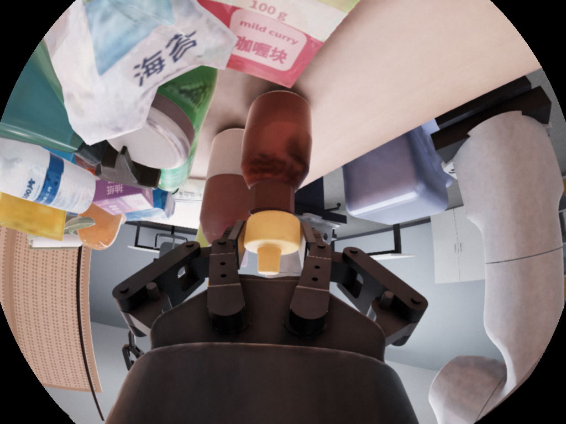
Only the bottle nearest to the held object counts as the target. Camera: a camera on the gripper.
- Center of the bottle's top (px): (271, 213)

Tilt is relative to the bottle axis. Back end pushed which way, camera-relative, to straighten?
Away from the camera.
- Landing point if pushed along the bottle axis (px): (273, 214)
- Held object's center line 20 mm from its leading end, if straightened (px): (272, 248)
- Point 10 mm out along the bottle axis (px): (270, 226)

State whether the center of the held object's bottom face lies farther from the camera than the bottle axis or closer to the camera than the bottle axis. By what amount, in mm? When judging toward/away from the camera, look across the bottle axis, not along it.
Can't tell exactly from this view: probably between 8 mm closer and 5 mm farther. I'd look again from closer, or from another side.
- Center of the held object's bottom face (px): (273, 221)
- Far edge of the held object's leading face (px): (273, 231)
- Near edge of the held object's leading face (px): (274, 209)
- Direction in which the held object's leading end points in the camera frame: [0.01, -0.89, 0.46]
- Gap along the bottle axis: 6 mm
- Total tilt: 12°
